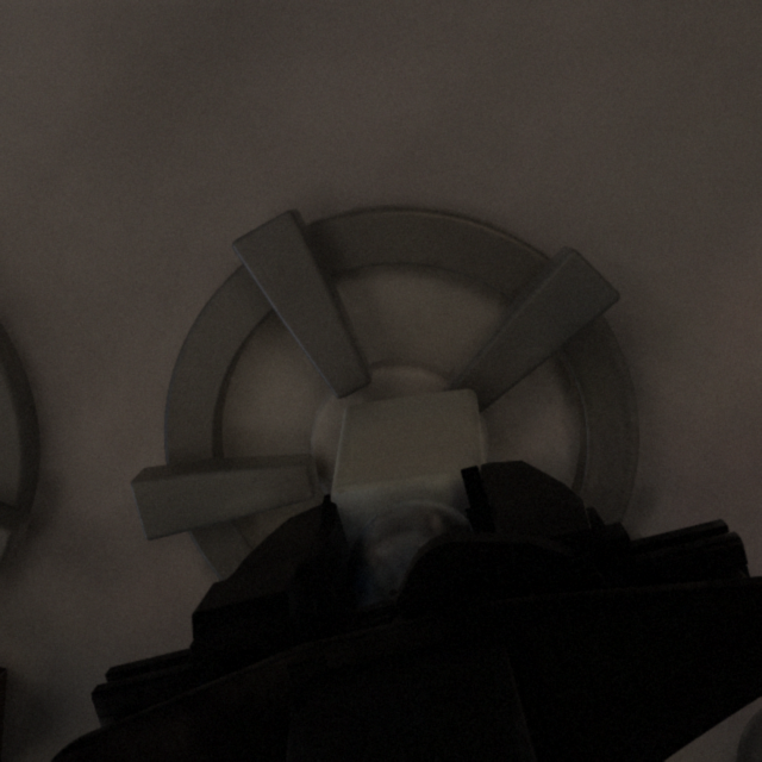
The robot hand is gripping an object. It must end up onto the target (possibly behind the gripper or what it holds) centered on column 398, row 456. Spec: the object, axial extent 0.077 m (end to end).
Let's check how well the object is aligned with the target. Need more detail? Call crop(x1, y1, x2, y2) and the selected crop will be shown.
crop(280, 300, 570, 590)
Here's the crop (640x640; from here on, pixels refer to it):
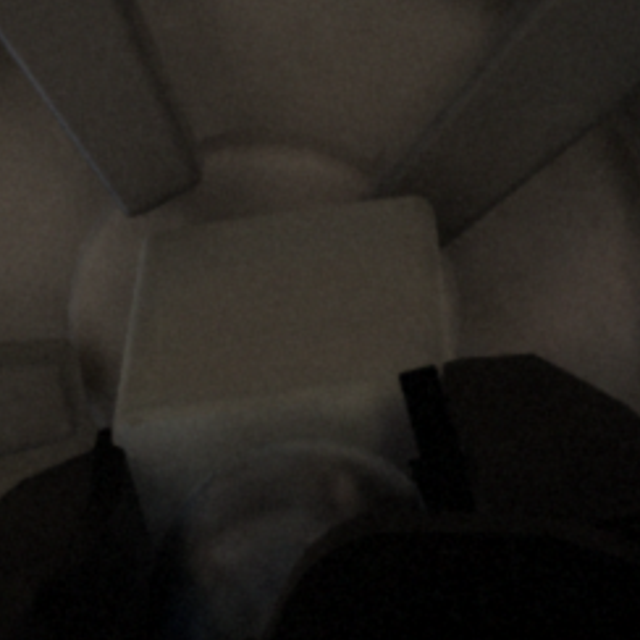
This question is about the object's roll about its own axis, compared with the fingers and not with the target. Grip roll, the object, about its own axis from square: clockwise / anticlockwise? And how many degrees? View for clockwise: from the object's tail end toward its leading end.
clockwise, 7°
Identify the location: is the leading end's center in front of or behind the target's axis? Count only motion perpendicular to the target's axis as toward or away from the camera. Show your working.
Leading end at [305, 350], target at [261, 344]
Gap along the axis ≈ 12.5 mm
Pushed straight on, it lands at [305, 316]
Its miss has a component of 29.5 px toward the viewer
Scale that way ≈ 7.79 px/mm
Offset = 29.5 / 7.79 = 3.8 mm
Final answer: in front
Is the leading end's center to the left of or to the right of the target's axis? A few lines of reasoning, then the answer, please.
Leading end at [305, 350], target at [261, 344]
Gap along the axis ≈ 12.5 mm
Pushed straight on, it lands at [305, 316]
Its miss has a component of 42.5 px to the right
Scale that way ≈ 8.2 px/mm
Offset = 42.5 / 8.2 = 5.2 mm
Final answer: right
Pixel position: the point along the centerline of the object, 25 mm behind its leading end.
[302, 429]
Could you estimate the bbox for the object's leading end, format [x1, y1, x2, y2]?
[138, 191, 468, 502]
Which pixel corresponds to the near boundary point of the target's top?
[266, 203]
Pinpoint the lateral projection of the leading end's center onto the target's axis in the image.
[259, 380]
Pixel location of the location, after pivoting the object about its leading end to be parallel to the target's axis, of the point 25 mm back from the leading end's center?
[305, 431]
